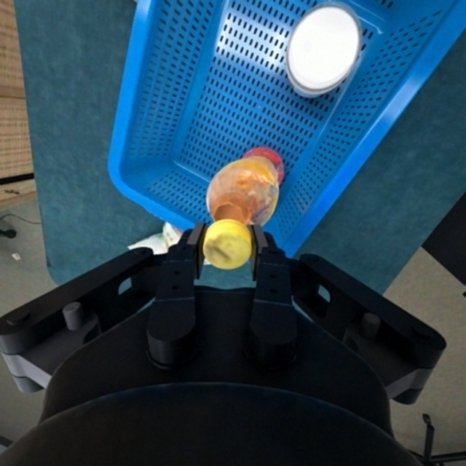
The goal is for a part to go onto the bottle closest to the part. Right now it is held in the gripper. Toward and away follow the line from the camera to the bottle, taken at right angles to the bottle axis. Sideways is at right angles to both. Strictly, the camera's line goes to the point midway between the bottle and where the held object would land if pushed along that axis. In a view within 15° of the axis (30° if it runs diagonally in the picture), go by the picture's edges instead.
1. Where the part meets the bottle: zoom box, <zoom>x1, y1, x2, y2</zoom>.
<zoom>160, 170, 270, 280</zoom>
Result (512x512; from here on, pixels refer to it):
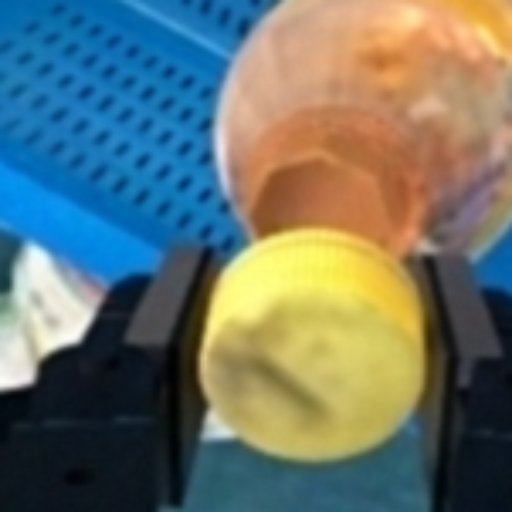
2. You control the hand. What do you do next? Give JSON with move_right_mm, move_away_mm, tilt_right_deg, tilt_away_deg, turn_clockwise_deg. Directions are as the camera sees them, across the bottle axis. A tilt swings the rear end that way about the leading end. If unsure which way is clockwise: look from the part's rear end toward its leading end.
{"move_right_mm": -7.5, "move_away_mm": -3.4, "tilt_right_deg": -14, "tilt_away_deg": 0, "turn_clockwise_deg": 0}
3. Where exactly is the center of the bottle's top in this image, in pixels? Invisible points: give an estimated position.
[315, 223]
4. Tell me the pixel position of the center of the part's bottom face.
[316, 322]
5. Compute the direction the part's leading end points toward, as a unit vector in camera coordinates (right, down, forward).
[0.00, -0.52, 0.85]
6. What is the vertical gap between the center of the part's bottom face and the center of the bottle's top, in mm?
22
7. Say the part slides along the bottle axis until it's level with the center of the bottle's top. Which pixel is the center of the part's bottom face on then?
[346, 263]
